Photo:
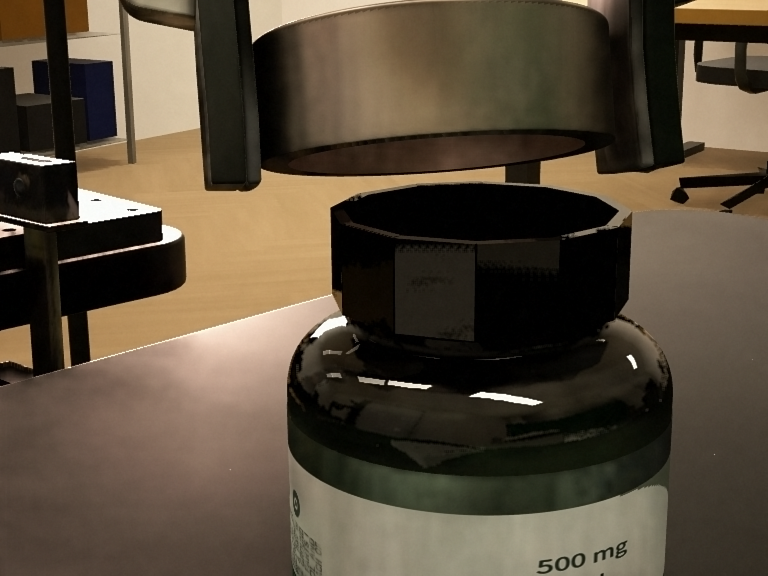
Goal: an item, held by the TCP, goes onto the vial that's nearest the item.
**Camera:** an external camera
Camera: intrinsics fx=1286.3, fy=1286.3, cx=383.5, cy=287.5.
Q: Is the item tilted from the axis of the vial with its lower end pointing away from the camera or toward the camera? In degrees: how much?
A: 16° toward
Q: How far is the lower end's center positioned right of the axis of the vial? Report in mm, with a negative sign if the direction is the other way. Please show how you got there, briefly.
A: Lower end at [436, 156], vial at [479, 208]
Gap along the axis ≈ 9.9 mm
Pushed straight on, it lands at [435, 219]
Its miss has a component of 43.8 px left
Scale that way ≈ 6.35 px/mm
Offset = 43.8 / 6.35 = 6.9 mm
Answer: -6.9
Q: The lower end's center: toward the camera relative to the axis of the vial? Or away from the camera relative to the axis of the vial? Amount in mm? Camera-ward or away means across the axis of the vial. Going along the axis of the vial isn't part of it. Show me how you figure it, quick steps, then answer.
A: Lower end at [436, 156], vial at [479, 208]
Gap along the axis ≈ 9.9 mm
Pushed straight on, it lands at [435, 219]
Its miss has a component of 10.9 px toward the camera
Scale that way ≈ 1.34 px/mm
Offset = 10.9 / 1.34 = 8.1 mm
Answer: 8.1 mm toward
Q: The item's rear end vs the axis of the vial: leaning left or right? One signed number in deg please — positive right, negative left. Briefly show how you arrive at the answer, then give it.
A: Lower end at [436, 156]
10 mm back along its center line: [431, 90]
If it were straight, that would be at [436, 90]
The difference has a component of 4.9 px left
At about 6.59 px/mm, that's 4.9 / 6.59 = 0.7 mm
Its rear end leans asin(0.7 / 10) = 4° that way, so its lower end points right
Answer: -4
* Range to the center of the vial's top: 20.8 cm
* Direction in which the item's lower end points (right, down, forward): [0.07, 1.00, -0.01]
